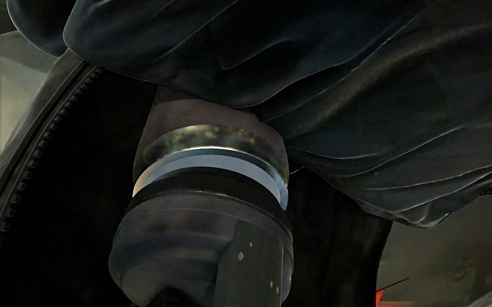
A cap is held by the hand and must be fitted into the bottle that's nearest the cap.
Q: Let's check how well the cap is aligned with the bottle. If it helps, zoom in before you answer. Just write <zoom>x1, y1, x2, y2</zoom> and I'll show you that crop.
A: <zoom>60, 37, 330, 307</zoom>
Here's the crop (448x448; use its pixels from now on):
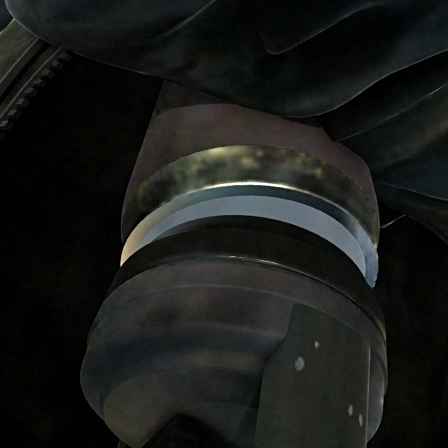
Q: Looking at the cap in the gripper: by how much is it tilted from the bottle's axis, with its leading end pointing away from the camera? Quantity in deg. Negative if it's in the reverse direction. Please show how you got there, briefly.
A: Leading end at (252, 300)
30 mm back along its center line: (234, 398)
If it were straight, that would be at (250, 399)
The difference has a component of 0.6 px nearer to the camera
At about 1.83 px/mm, that's 0.6 / 1.83 = 0.3 mm
Its rear end leans asin(0.3 / 30) = 1° that way, so its leading end points further from the camera
So: +1
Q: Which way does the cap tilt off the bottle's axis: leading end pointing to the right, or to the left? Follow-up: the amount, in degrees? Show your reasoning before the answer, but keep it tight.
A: Leading end at (252, 300)
30 mm back along its center line: (234, 398)
If it were straight, that would be at (250, 399)
The difference has a component of 16.1 px to the left
At about 4.03 px/mm, that's 16.1 / 4.03 = 4.0 mm
Its rear end leans asin(4.0 / 30) = 8° that way, so its leading end points to the right
So: Right, 8 degrees
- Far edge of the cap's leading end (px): (250, 360)
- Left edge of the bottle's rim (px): (133, 278)
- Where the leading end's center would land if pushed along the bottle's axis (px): (253, 281)
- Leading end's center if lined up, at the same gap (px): (251, 298)
